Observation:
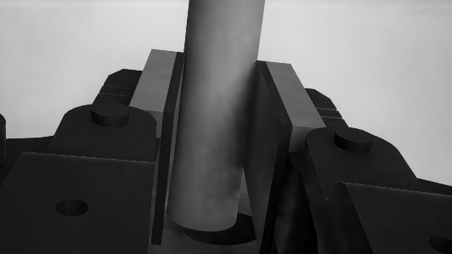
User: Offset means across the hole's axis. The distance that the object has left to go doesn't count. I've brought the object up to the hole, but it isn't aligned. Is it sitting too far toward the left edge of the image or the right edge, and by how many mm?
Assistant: The left edge, 4.8 mm

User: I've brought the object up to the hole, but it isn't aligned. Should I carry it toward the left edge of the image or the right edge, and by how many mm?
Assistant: The right edge, 4.8 mm

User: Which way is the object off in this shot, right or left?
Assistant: It's off to the left.

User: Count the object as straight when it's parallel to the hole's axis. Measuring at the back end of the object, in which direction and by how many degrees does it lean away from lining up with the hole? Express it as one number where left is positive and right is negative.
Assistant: -7°

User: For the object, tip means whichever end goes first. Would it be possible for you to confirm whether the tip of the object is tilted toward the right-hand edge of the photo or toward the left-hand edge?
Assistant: It is tilted toward the left-hand edge.

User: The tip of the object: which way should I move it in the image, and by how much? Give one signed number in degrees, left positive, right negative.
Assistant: -7°
